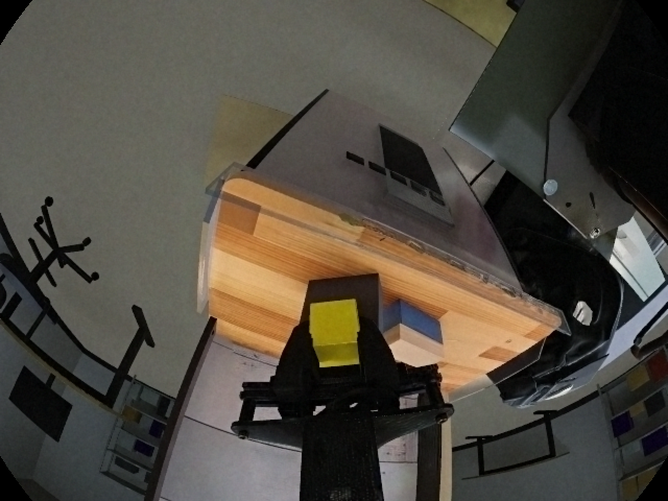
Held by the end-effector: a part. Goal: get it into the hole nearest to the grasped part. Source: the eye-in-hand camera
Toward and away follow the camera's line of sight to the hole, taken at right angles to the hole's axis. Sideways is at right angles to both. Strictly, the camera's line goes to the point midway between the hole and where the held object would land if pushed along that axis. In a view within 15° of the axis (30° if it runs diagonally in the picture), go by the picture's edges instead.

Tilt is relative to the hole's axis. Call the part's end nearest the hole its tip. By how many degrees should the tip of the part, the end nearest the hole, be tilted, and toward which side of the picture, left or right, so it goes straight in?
6.7° to the right
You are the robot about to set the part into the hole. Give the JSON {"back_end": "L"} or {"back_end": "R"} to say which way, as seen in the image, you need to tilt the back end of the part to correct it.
{"back_end": "L"}
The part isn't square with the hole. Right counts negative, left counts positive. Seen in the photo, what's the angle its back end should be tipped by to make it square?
6.7°
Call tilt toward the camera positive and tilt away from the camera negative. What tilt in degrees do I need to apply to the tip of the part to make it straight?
+5.1°
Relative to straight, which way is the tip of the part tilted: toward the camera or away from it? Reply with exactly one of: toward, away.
away
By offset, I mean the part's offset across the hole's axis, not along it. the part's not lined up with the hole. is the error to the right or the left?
to the right
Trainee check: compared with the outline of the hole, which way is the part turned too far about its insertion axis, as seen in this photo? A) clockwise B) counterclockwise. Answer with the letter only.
B
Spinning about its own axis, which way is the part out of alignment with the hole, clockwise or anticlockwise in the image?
It's out anticlockwise.
